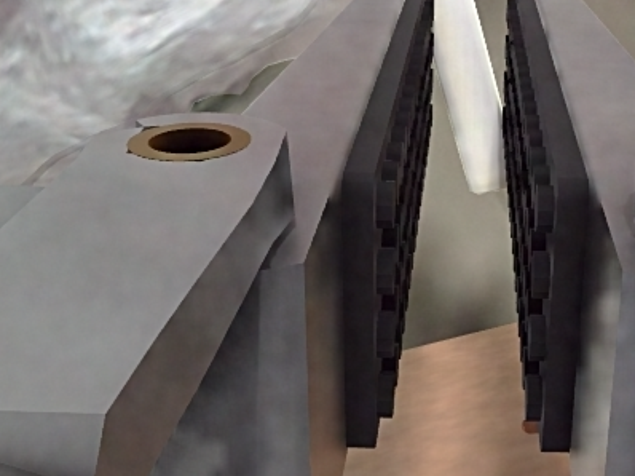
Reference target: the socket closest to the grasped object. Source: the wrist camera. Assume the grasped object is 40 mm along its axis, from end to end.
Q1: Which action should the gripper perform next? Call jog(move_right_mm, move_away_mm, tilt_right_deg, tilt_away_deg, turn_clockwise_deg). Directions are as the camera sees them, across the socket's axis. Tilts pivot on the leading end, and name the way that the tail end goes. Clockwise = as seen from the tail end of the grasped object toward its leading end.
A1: jog(0.2, 3.8, 1, 10, 0)

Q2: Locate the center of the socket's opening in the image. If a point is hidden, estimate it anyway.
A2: (557, 418)

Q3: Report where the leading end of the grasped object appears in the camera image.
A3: (495, 185)

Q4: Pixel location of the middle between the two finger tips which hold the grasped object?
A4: (468, 62)

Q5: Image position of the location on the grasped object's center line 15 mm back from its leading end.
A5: (467, 82)

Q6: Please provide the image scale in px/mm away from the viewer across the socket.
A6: 2.4

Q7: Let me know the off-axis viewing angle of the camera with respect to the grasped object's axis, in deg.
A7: 74

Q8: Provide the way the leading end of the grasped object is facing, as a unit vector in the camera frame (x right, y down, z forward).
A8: [0.26, 0.93, 0.26]

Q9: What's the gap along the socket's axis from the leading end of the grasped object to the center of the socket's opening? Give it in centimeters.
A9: 3.54 cm

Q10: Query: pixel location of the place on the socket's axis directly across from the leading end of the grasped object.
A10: (496, 182)

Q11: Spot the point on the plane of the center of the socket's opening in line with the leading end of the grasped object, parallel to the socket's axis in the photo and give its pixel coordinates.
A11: (558, 427)

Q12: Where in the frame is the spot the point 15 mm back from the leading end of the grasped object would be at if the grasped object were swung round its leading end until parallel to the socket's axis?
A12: (468, 80)
